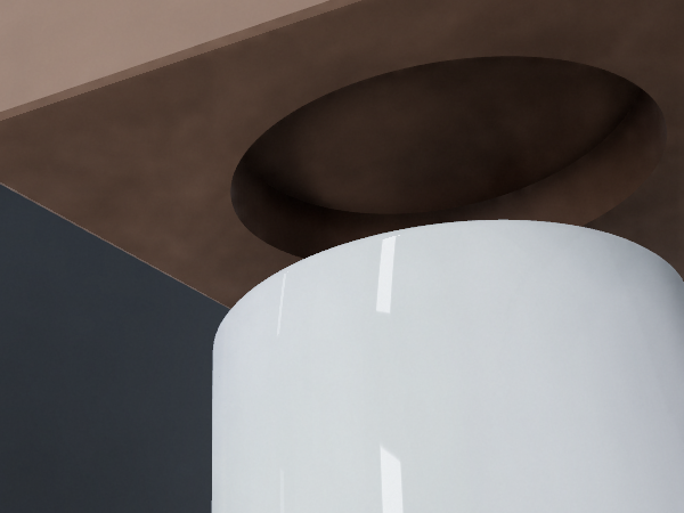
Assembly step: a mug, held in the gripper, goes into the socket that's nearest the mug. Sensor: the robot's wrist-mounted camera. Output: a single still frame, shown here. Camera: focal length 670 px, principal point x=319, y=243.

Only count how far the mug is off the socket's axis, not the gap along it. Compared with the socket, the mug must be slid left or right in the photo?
Right
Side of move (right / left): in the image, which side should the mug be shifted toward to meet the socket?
Right
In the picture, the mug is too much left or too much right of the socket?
Too much left
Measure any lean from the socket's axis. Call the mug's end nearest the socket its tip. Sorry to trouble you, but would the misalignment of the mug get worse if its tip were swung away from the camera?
Yes
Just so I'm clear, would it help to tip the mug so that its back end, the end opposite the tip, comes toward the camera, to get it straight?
No
